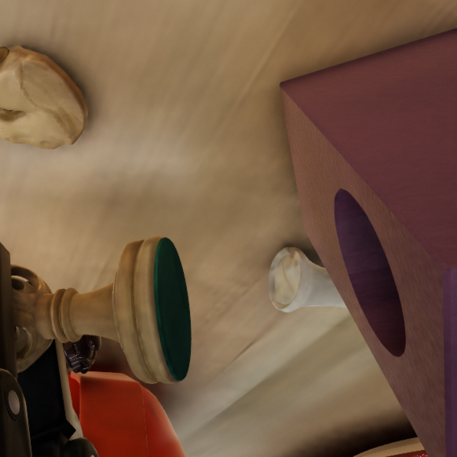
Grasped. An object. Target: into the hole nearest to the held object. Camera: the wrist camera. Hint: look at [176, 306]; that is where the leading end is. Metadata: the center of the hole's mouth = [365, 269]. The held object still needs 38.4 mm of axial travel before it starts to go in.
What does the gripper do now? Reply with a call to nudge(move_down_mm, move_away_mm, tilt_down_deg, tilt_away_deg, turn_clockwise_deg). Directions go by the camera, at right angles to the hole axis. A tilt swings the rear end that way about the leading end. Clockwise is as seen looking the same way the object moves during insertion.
nudge(-0.5, 8.1, 6, -6, 0)
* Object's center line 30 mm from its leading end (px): [54, 314]
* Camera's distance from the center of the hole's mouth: 11.7 cm
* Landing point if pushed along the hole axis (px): [377, 270]
